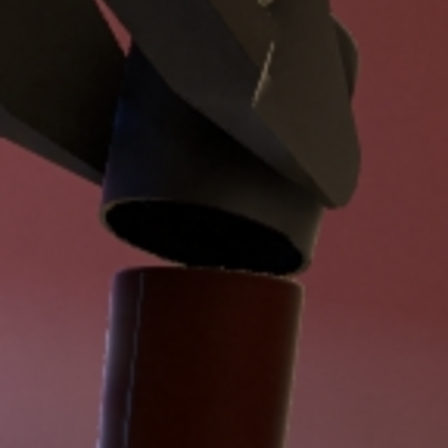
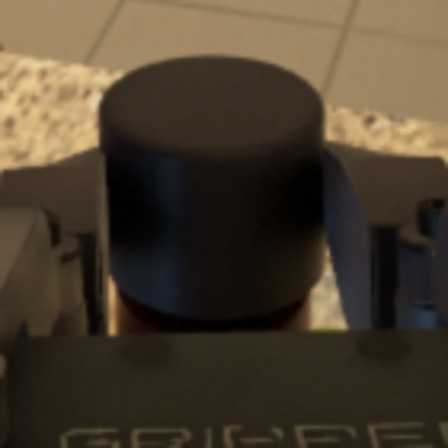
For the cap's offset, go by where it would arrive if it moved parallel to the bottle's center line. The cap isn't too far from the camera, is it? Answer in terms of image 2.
No, it isn't.
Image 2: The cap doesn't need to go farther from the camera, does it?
Yes, it does.
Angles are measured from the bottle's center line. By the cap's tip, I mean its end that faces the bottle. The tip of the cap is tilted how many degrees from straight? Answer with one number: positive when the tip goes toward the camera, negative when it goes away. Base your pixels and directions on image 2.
+11°
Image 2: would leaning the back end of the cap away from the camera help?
no
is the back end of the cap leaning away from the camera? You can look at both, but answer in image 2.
yes
